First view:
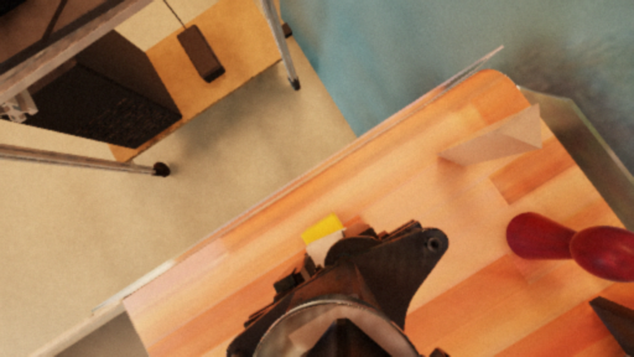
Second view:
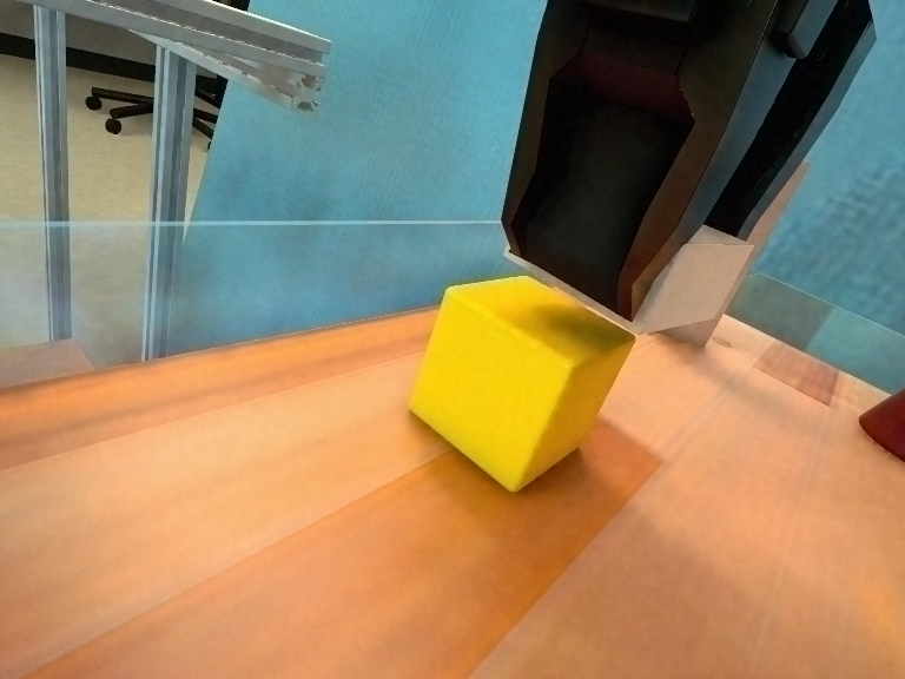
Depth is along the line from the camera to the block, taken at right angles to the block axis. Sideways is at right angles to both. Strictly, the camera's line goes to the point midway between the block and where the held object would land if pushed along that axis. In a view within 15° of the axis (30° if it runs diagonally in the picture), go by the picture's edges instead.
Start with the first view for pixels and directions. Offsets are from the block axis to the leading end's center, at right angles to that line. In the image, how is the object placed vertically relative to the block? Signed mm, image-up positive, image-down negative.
-6.9 mm
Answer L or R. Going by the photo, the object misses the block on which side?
R
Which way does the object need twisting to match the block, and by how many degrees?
Counterclockwise, 8°
